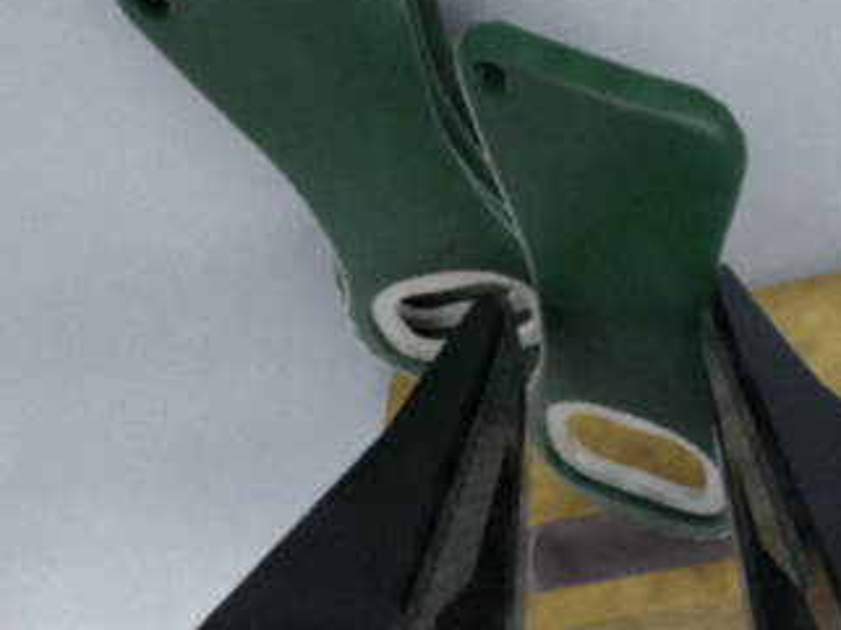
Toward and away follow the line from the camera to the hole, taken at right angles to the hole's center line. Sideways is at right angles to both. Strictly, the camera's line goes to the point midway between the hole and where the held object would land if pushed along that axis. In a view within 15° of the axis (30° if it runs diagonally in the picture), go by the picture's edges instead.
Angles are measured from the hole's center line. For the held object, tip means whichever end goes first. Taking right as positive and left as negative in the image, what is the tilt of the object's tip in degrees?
-11°

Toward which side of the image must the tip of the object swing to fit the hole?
Right

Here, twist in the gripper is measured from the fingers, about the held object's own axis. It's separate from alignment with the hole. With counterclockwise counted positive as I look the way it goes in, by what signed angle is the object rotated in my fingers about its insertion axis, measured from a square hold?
-25°

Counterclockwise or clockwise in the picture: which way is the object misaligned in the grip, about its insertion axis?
clockwise

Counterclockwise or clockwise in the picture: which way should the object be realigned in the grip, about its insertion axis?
counterclockwise

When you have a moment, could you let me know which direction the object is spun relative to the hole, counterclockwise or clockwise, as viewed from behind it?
Clockwise

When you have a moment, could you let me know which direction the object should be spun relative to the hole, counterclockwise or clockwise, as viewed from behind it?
Counterclockwise
